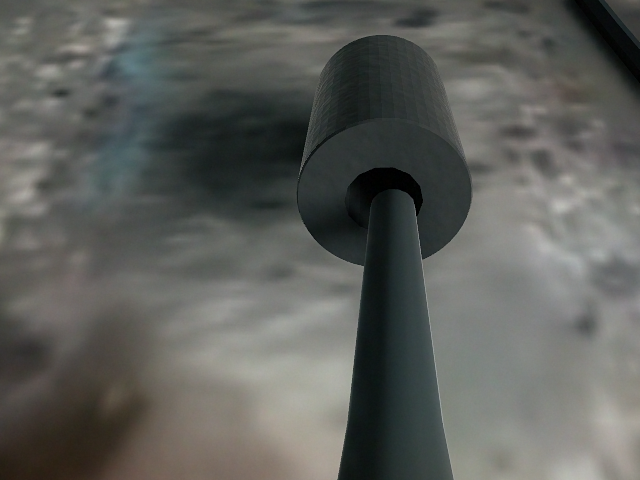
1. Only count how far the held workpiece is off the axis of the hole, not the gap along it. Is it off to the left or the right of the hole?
right
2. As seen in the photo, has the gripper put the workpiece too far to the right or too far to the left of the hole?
It has put it too far to the right.
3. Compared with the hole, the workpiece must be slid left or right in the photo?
Left
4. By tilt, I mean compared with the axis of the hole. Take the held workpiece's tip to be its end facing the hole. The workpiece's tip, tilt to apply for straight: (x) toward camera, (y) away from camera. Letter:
y
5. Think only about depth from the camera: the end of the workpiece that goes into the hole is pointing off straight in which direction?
Toward the camera
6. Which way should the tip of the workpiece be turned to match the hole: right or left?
Left
